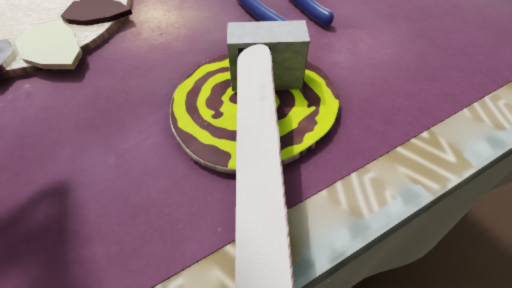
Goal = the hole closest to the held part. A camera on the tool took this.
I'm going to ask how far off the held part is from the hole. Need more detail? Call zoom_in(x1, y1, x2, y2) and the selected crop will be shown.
zoom_in(170, 20, 310, 160)
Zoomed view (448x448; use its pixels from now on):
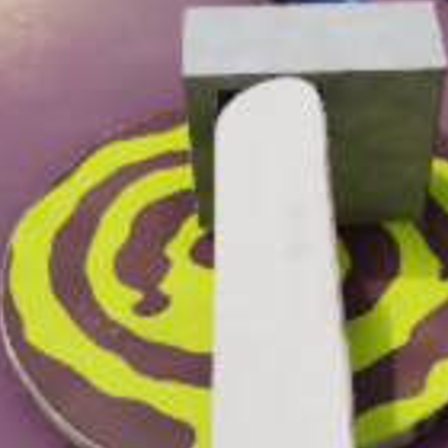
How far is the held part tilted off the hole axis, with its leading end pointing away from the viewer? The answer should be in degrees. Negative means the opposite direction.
1
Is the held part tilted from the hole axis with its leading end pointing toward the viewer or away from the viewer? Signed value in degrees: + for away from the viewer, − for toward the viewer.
1
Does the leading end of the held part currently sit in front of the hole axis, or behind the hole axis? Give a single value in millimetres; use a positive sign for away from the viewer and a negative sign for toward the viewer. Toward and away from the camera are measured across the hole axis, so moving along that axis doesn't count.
-3.3
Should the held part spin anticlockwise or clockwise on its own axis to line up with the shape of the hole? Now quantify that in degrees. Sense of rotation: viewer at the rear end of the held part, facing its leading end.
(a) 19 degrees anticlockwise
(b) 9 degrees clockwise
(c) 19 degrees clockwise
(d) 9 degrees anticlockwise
c
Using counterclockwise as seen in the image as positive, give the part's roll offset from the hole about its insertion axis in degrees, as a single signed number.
19
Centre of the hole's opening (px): (270, 101)
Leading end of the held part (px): (268, 90)
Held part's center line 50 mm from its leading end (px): (276, 284)
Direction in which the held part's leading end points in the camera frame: [-0.03, -0.79, 0.61]
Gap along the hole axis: 1.0 mm
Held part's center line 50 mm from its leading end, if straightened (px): (278, 287)
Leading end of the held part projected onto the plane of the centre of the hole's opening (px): (268, 86)
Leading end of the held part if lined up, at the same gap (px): (270, 104)
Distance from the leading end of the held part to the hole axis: 3.3 mm
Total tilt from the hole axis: 1 degree
